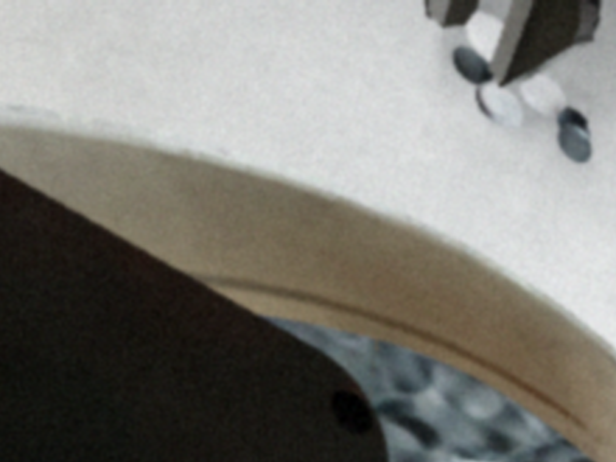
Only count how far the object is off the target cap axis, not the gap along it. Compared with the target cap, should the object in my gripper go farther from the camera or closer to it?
It should go closer to the camera.
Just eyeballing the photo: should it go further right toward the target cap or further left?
It should go further right.
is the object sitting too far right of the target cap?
no
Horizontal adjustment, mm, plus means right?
4 mm
